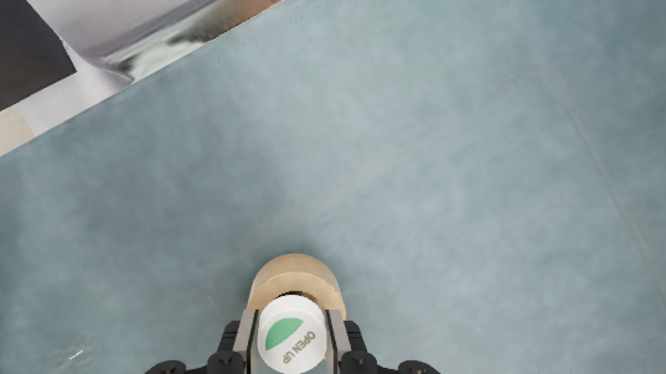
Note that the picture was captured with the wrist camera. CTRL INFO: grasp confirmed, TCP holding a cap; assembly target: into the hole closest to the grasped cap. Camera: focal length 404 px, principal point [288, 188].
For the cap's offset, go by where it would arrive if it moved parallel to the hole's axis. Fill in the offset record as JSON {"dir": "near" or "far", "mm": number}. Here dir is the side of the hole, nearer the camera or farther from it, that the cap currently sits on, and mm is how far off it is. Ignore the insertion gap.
{"dir": "near", "mm": 6}
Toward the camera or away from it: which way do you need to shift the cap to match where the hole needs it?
Away
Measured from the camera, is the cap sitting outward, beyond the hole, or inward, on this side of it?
Inward
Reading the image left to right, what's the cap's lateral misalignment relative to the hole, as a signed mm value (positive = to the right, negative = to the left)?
-2 mm
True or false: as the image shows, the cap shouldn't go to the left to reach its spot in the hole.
True
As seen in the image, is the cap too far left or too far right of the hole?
Too far left
